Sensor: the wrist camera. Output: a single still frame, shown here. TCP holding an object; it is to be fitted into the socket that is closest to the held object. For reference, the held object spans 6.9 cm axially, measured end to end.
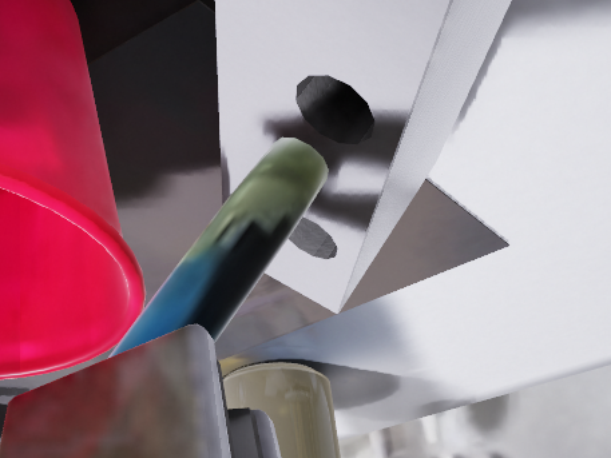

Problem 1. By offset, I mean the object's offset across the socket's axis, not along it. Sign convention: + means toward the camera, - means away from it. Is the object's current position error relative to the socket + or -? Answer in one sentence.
The error is -.

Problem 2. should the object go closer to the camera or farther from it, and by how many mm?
closer to the camera, 5 mm

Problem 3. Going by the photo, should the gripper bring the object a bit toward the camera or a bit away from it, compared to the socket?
A bit toward the camera, 5 mm.
